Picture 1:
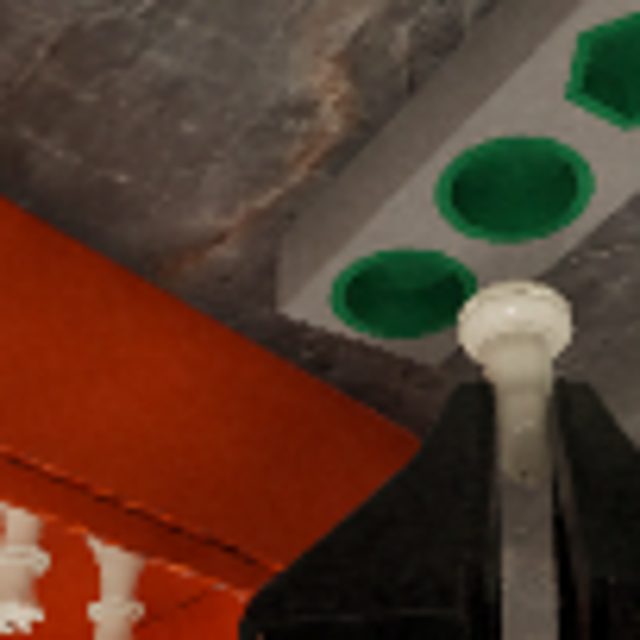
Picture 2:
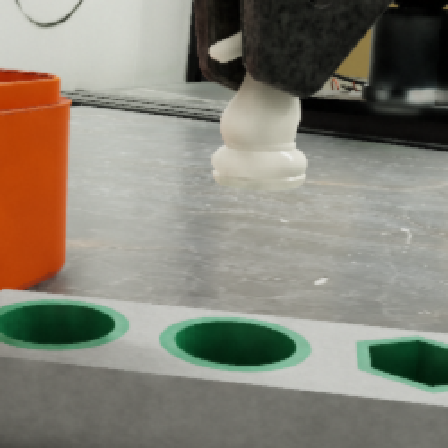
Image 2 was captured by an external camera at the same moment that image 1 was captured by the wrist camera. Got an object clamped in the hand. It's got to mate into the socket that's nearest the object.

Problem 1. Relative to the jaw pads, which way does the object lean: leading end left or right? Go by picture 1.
left
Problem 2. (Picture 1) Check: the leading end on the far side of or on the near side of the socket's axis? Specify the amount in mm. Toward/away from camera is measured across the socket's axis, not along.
5.2 mm to the near side
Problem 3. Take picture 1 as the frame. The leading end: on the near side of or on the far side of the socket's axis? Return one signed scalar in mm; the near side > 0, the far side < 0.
5.2
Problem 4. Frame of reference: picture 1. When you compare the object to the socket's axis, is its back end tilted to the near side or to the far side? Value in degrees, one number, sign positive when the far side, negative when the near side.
1
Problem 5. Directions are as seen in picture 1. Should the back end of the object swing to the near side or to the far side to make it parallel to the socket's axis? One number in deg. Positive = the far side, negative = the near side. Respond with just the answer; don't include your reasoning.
-1
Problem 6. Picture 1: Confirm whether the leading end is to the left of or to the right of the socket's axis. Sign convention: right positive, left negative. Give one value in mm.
-2.7
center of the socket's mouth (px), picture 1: [515, 191]
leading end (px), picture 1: [514, 310]
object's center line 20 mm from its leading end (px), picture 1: [523, 415]
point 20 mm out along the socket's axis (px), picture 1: [526, 276]
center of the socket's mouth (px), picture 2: [235, 342]
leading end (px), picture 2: [258, 182]
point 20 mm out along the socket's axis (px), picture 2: [241, 242]
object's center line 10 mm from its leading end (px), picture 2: [260, 131]
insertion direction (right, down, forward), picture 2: [-0.06, 0.98, 0.17]
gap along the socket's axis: 30.7 mm
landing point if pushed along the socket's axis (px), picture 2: [248, 333]
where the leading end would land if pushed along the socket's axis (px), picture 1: [497, 174]
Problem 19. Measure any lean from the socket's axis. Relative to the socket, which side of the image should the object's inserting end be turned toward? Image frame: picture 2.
Left
